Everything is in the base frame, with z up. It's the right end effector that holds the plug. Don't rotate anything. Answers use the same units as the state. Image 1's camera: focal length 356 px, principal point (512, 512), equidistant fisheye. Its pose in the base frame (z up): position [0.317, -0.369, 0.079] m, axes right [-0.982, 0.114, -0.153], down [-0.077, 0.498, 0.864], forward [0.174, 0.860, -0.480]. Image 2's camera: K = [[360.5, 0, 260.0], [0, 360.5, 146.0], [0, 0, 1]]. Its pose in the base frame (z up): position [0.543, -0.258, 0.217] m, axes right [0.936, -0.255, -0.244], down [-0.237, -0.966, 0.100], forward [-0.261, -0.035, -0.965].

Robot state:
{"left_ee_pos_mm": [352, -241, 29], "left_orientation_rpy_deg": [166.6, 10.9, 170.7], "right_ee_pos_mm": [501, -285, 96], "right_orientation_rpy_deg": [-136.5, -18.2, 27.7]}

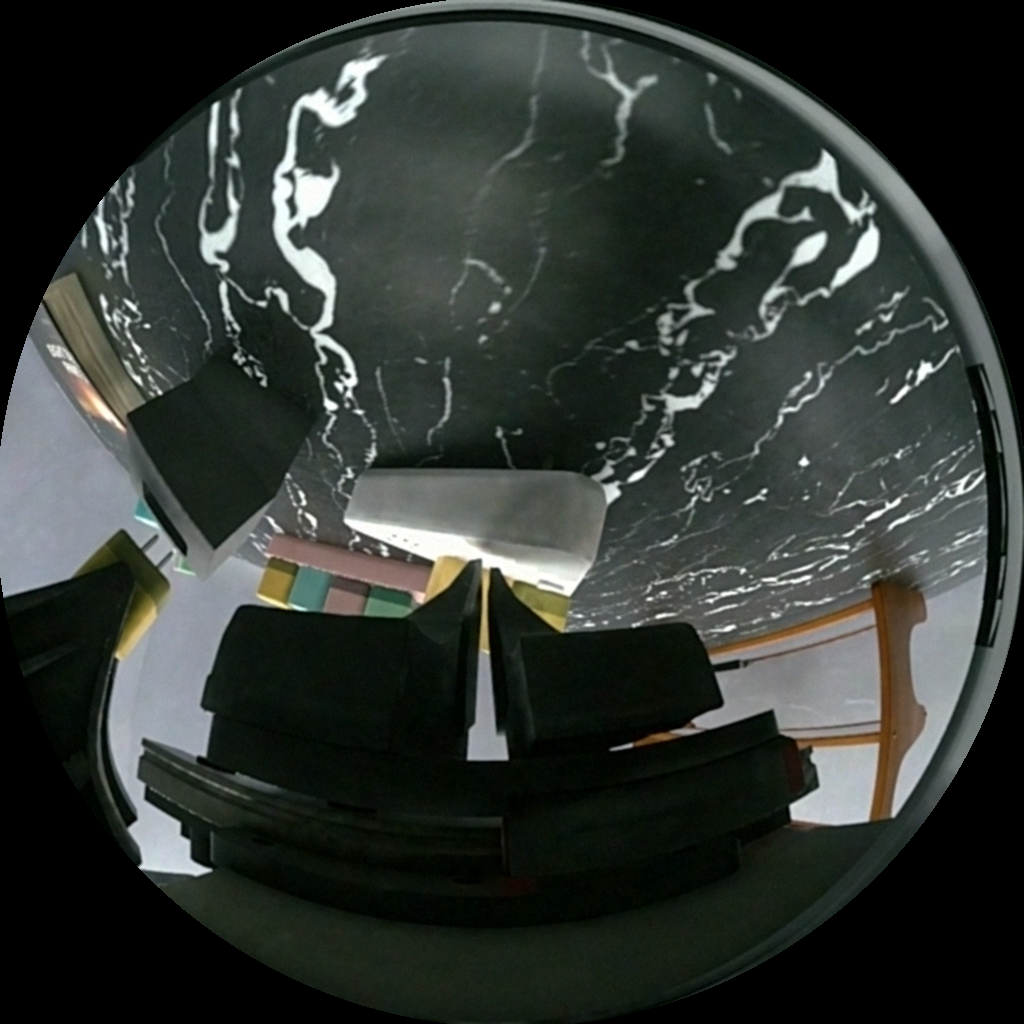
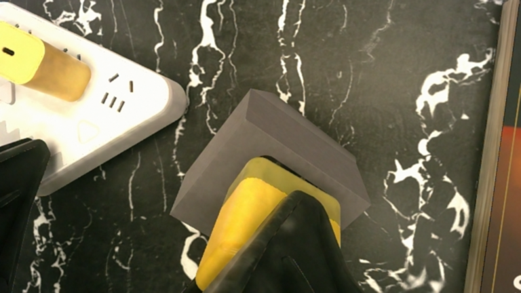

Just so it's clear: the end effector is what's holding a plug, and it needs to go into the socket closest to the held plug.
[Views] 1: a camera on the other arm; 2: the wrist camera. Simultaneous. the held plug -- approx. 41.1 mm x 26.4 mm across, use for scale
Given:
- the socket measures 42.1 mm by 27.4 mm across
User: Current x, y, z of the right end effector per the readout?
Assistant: [501, -285, 96]
